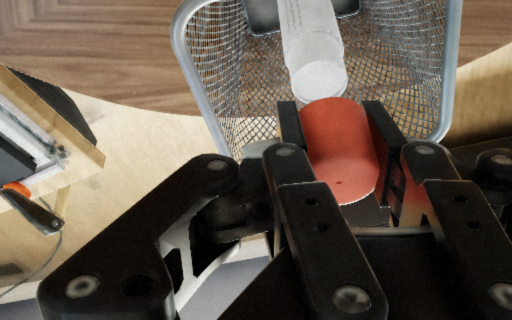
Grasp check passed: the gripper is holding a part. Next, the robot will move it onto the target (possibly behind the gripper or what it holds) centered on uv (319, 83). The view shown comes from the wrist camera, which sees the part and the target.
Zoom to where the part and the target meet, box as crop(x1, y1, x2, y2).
crop(220, 0, 470, 250)
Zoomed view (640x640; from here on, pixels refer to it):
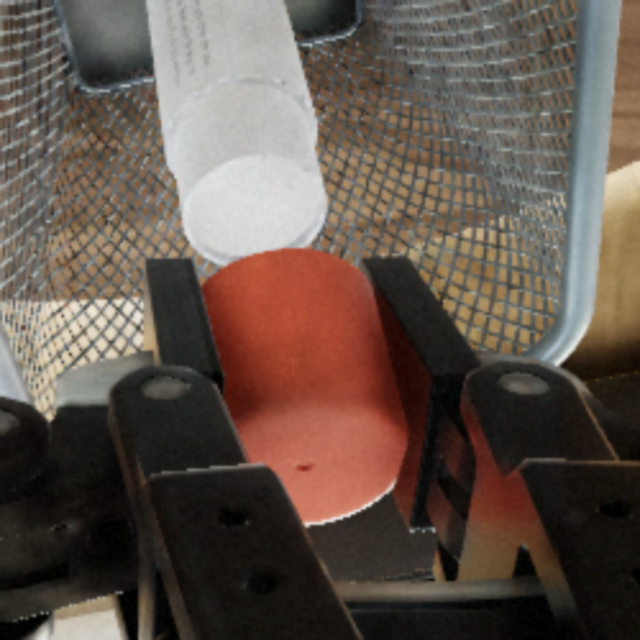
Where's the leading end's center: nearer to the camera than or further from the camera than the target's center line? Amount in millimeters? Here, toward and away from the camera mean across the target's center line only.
Nearer, 6.2 mm
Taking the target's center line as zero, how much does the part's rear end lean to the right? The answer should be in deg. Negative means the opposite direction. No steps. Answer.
-1
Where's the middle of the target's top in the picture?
(254,214)
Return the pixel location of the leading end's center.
(279,321)
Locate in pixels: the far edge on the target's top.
(265,267)
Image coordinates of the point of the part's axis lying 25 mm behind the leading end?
(304,460)
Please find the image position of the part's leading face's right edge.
(376,302)
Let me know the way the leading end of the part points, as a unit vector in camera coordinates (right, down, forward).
[-0.02, -0.74, 0.67]
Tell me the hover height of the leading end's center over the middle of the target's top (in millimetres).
30.7 mm
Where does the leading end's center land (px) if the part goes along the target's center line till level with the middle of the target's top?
(251,183)
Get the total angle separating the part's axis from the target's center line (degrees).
1°
